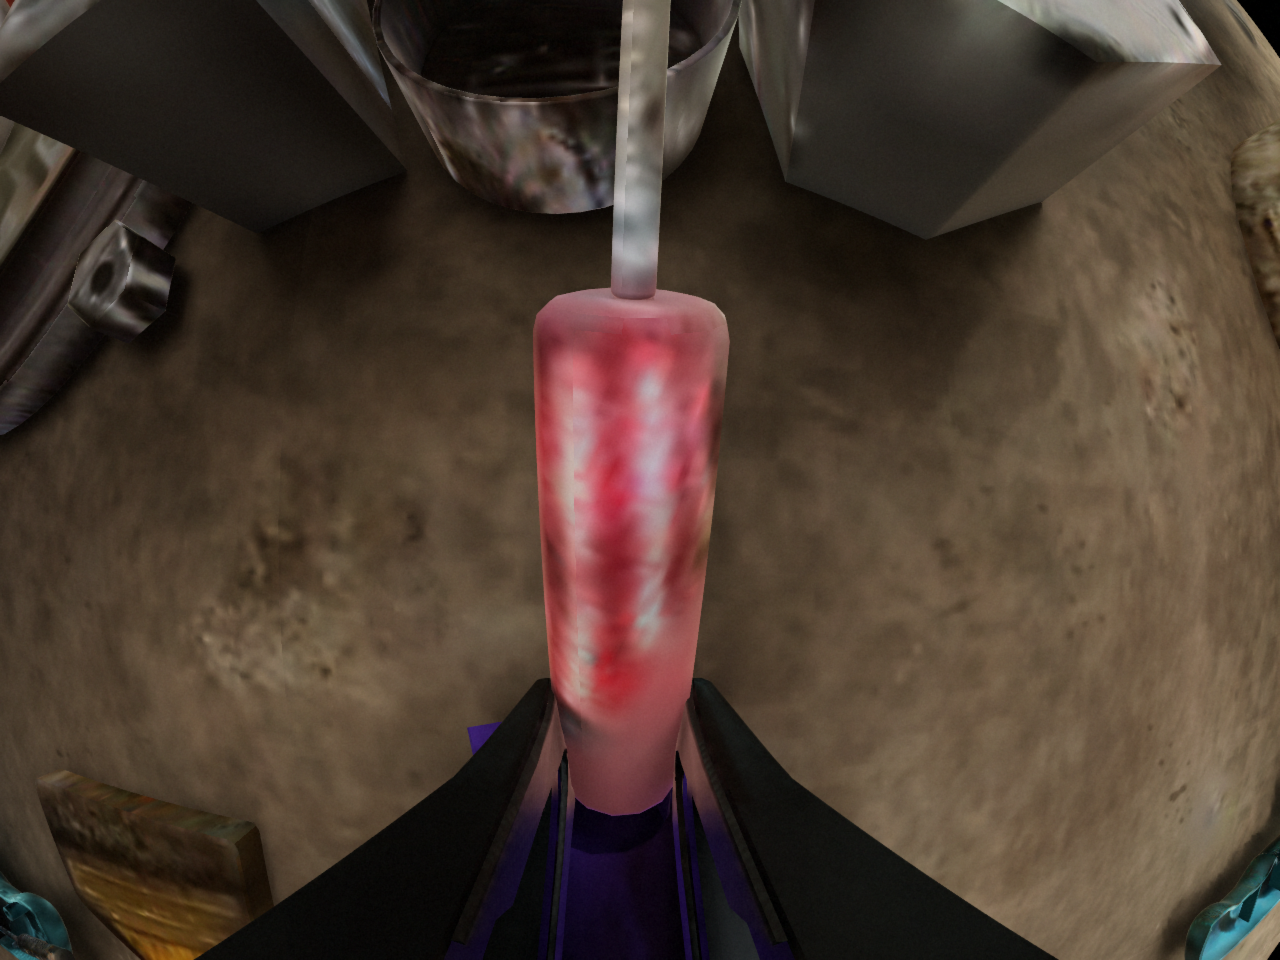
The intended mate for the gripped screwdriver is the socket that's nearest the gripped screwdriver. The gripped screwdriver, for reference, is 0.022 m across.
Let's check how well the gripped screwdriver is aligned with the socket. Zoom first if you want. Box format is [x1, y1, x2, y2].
[290, 280, 970, 960]
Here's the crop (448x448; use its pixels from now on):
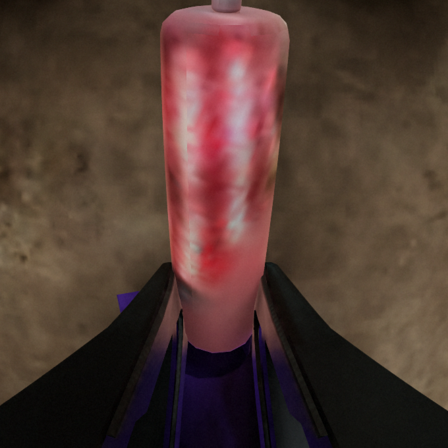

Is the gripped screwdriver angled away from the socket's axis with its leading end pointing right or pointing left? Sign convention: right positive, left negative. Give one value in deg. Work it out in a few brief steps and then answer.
Leading end at (216, 325)
50 mm back along its center line: (220, 181)
If it were straight, that would be at (225, 179)
The difference has a component of 4.2 px left
At about 4.95 px/mm, that's 4.2 / 4.95 = 0.8 mm
Its tail end leans asin(0.8 / 50) = 1° that way, so its leading end points right
Answer: +1

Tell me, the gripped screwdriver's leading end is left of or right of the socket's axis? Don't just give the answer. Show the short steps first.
Leading end at (216, 325), socket at (205, 339)
Gap along the axis ≈ 4.1 mm
Pushed straight in, it lands at (216, 333)
Its miss has a component of 10.9 px right
Scale that way ≈ 3.49 px/mm
Offset = 10.9 / 3.49 = 3.1 mm
Answer: right

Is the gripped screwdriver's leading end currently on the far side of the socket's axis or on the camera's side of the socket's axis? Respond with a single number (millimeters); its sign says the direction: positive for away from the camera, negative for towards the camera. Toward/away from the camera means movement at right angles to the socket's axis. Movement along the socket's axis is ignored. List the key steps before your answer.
Leading end at (216, 325), socket at (205, 339)
Gap along the axis ≈ 4.1 mm
Pushed straight in, it lands at (216, 333)
Its miss has a component of 6.6 px away from the camera
Scale that way ≈ 2.77 px/mm
Offset = 6.6 / 2.77 = 2.4 mm
Answer: +2.4

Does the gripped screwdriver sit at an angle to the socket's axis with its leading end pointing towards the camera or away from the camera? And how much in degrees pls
1 degree away

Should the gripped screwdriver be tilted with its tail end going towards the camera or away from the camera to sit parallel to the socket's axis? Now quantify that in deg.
1 degree away

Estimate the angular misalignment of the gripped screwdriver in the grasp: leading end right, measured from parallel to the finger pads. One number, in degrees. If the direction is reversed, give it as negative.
-2

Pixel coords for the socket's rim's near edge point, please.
(203, 378)

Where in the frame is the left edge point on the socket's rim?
(159, 336)

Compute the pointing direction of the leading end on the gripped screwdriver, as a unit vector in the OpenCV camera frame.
[-0.04, 0.89, 0.46]

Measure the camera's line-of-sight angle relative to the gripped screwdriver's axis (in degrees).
35
